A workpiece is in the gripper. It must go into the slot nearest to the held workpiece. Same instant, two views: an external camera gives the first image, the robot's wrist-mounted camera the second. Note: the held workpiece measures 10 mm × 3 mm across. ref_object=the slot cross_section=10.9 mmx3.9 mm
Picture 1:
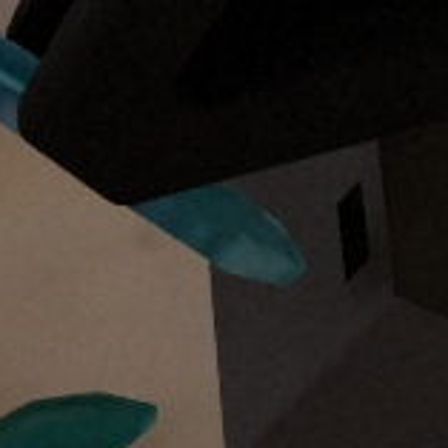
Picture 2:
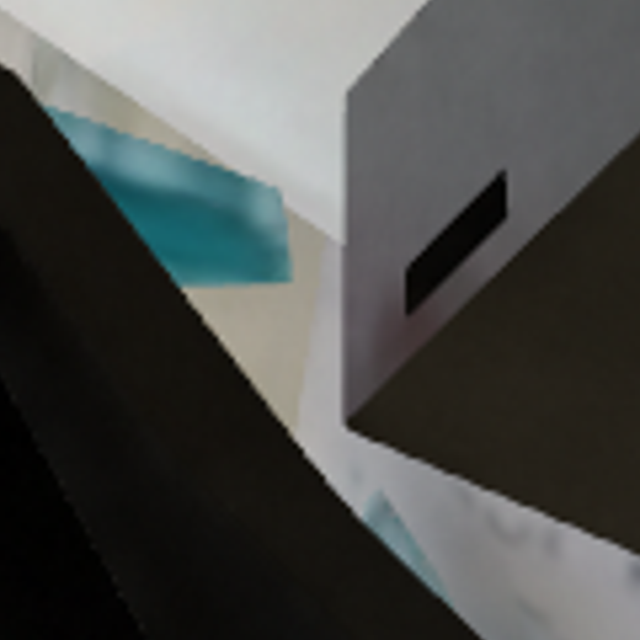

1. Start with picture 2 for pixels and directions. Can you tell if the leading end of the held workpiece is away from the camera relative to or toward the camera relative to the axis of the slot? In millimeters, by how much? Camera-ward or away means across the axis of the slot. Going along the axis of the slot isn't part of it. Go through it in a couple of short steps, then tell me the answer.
Picture 2: leading end at (294, 257), slot at (454, 244)
Picture 1: leading end at (296, 271), slot at (353, 231)
Let g be the gap along the axis, d the offset away from picture 2's camera, and s the offset downward in picture 2
s ≈ 4.5 mm
In picture 2 it looks 8.3 mm out along the axis: 0.91 g + 0.42 d - 0.01 s = 8.3
In picture 1 it looks 5.7 mm across the axis (down is positive): 0.99 d - 0.14 s = 5.7
Solving: g = 6.2 mm, d = 6.4 mm
So: Away, 6.4 mm
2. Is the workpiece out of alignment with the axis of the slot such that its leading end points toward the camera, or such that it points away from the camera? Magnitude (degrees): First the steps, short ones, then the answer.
If it were straight, the workpiece would be seen about 68° from end-on
It's seen about 62° from end-on
Its back end leans 68 - 62 = 6° toward the camera, so its leading end points away from the camera
So: Away, 6°
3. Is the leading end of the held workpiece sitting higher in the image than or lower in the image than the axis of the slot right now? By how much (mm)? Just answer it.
Lower, 4.5 mm
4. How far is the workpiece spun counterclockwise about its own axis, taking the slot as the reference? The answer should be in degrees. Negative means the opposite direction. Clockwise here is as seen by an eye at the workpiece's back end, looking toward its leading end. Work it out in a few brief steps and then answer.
Across its leading end, its midline runs from (280, 273) to (308, 240)
Matched to the slot, that would run from (280, 271) to (308, 242)
So it's rolled about 5° counterclockwise
So: 5
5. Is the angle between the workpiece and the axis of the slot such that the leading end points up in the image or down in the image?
Up
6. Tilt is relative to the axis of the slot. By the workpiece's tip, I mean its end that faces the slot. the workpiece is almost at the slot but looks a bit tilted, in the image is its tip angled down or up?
its tip is angled up.
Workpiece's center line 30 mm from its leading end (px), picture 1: (61, 116)
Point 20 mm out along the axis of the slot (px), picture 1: (179, 150)
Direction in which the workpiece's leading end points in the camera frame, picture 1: [0.73, 0.49, 0.47]
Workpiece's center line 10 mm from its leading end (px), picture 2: (149, 212)
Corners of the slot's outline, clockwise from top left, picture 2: (504, 166), (508, 217), (405, 320), (404, 268)
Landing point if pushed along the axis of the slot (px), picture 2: (385, 296)
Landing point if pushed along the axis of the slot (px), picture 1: (351, 296)
